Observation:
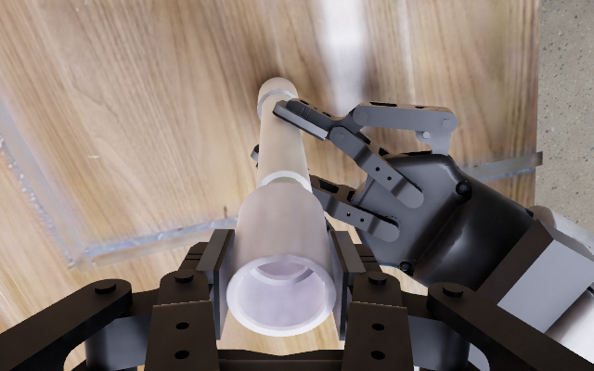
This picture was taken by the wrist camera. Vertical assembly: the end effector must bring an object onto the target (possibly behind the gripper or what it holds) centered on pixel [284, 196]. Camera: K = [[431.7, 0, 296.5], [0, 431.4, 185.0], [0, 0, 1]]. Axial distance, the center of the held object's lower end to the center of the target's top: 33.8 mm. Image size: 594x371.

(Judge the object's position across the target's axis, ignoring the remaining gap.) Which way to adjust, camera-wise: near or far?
Far.
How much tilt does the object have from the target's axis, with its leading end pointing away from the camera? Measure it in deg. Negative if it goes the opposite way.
-3
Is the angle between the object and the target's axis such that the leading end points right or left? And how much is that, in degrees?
Right, 1°
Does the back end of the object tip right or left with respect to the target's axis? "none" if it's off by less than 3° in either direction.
none
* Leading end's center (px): [281, 219]
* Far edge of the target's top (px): [285, 221]
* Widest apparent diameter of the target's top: 57 px
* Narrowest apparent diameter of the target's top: 49 px
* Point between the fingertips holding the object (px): [281, 261]
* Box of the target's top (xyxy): [255, 171, 312, 221]
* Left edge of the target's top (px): [255, 198]
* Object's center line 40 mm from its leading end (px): [281, 289]
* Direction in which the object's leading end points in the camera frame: [-0.03, -0.48, 0.87]
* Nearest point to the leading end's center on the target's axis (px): [286, 235]
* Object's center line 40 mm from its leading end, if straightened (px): [284, 284]
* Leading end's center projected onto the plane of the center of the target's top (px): [280, 182]
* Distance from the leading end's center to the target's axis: 8 mm
